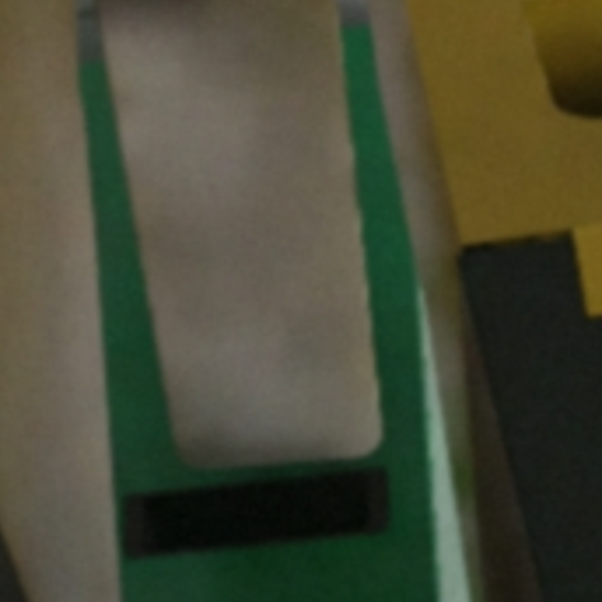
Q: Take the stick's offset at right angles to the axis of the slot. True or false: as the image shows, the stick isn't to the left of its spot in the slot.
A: True

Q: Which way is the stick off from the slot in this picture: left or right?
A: right

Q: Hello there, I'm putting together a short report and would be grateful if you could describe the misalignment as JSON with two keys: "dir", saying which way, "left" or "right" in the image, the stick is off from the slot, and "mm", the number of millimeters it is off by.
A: {"dir": "right", "mm": 2.8}

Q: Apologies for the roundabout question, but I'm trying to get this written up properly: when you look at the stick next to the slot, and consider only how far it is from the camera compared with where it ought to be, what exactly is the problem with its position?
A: It's too far from the camera

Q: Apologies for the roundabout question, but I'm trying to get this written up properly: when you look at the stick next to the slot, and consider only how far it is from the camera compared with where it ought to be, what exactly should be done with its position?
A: Move it closer to the camera

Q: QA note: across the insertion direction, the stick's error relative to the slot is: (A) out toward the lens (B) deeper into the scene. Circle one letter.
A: B

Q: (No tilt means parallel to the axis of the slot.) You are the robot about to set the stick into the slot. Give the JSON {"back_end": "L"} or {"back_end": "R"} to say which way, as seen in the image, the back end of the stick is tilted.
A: {"back_end": "R"}

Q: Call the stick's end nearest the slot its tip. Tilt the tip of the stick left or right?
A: Right

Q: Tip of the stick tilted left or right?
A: Left
